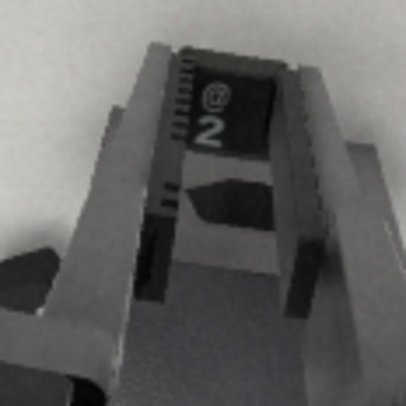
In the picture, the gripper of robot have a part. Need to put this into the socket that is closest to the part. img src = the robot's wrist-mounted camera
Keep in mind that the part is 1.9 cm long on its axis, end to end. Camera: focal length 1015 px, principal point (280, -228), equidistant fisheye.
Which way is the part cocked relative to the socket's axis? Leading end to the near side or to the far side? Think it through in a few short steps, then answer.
Leading end at (217, 159)
10 mm back along its center line: (226, 104)
If it were straight, that would be at (227, 106)
The difference has a component of 2.0 px to the far side
At about 2.53 px/mm, that's 2.0 / 2.53 = 0.8 mm
Its back end leans asin(0.8 / 10) = 5° that way, so its leading end points to the near side
Final answer: Near side

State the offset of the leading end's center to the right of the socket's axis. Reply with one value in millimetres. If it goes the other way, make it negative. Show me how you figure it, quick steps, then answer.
Leading end at (217, 159), socket at (250, 204)
Gap along the axis ≈ 11.9 mm
Pushed straight in, it lands at (206, 217)
Its miss has a component of 40.1 px left
Scale that way ≈ 5.76 px/mm
Offset = 40.1 / 5.76 = 7.0 mm
Final answer: -7.0

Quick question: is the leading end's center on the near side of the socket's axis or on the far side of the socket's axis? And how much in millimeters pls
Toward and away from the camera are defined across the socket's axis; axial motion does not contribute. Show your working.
Leading end at (217, 159), socket at (250, 204)
Gap along the axis ≈ 11.9 mm
Pushed straight in, it lands at (206, 217)
Its miss has a component of 21.5 px to the near side
Scale that way ≈ 2.85 px/mm
Offset = 21.5 / 2.85 = 7.5 mm
Final answer: Near side, 7.5 mm
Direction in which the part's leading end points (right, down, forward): [-0.17, 0.99, 0.02]
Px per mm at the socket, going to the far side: 2.7
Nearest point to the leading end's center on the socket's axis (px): (261, 147)
